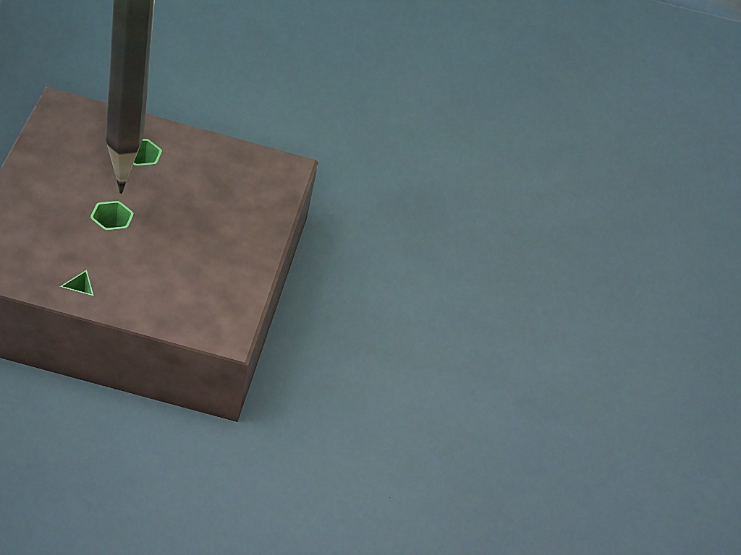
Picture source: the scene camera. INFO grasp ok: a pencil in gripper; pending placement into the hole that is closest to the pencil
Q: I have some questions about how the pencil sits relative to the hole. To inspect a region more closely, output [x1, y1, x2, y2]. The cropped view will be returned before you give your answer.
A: [20, 100, 190, 270]
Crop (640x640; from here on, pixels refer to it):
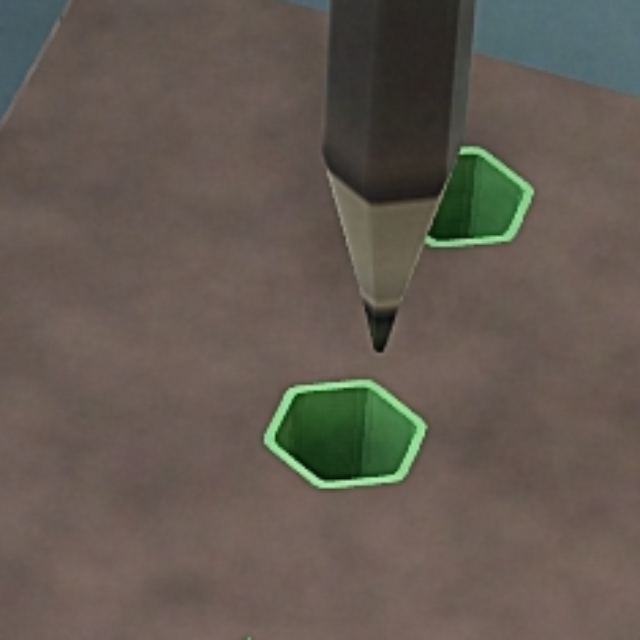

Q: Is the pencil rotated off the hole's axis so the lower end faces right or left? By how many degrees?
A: 0°

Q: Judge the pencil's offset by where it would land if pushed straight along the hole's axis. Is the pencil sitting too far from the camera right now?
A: No

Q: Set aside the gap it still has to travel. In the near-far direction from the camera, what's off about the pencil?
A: It's too near the camera.
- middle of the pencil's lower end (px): (379, 348)
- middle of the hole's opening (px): (345, 433)
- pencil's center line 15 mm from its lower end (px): (393, 143)
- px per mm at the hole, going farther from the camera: 13.4
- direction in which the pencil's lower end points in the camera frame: [-0.16, 0.66, 0.73]
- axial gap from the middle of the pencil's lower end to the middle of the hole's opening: 7.8 mm
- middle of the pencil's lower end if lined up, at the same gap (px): (353, 332)
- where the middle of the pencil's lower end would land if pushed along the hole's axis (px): (371, 449)
